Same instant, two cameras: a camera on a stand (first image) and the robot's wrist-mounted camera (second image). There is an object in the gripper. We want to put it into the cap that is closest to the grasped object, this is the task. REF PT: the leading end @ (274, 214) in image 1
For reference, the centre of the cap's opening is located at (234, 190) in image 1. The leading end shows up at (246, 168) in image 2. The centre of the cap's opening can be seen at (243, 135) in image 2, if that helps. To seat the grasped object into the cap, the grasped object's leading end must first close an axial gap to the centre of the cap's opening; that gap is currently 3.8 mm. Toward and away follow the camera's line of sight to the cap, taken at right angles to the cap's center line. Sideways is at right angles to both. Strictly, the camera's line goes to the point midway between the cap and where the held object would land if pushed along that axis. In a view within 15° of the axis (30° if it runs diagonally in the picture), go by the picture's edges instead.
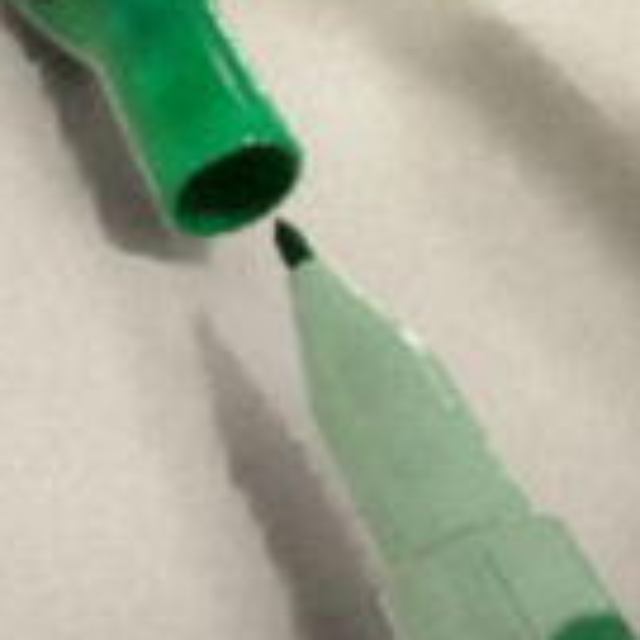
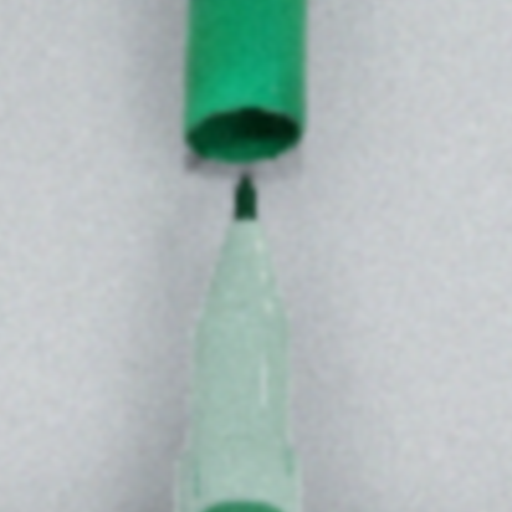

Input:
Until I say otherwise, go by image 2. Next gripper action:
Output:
Move the object 1.9 mm away from the camera. Then guide it straight in.
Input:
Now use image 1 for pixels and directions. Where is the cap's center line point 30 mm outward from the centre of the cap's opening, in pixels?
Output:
(457, 604)
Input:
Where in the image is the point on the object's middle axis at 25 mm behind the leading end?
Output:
(471, 564)
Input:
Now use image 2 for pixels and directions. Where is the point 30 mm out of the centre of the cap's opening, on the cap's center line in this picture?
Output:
(239, 484)
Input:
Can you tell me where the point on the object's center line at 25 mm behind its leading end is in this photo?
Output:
(238, 461)
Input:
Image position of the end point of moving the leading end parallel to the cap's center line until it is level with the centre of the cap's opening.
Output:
(246, 124)
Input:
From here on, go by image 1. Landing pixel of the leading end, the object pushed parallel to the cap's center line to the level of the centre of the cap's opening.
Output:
(251, 172)
